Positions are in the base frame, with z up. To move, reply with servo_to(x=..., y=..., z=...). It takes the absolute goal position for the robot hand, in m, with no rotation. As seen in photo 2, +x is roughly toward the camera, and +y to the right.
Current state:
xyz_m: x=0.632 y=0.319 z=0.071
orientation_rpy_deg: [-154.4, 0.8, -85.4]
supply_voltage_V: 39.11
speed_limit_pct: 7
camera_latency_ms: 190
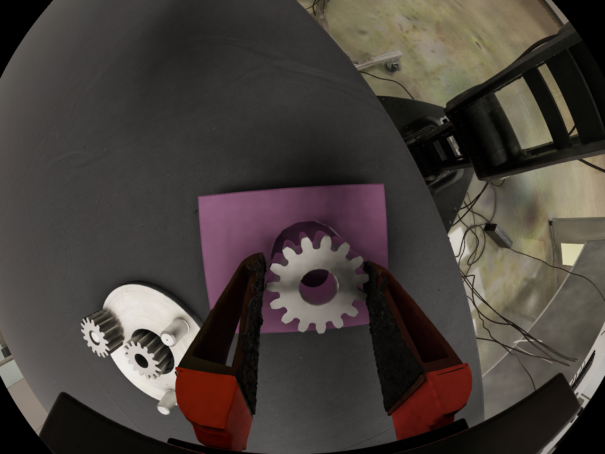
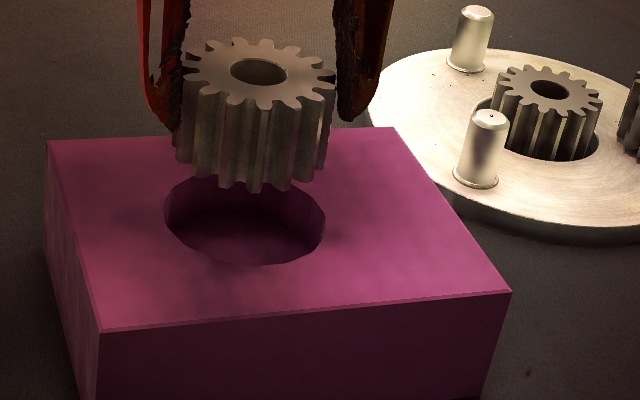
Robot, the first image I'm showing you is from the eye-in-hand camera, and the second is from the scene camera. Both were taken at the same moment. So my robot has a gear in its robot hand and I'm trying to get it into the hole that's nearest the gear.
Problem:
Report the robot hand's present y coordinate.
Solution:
0.319 m

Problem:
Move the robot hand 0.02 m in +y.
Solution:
servo_to(x=0.632, y=0.339, z=0.071)

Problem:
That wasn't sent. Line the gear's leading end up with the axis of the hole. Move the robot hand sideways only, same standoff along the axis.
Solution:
servo_to(x=0.634, y=0.320, z=0.071)
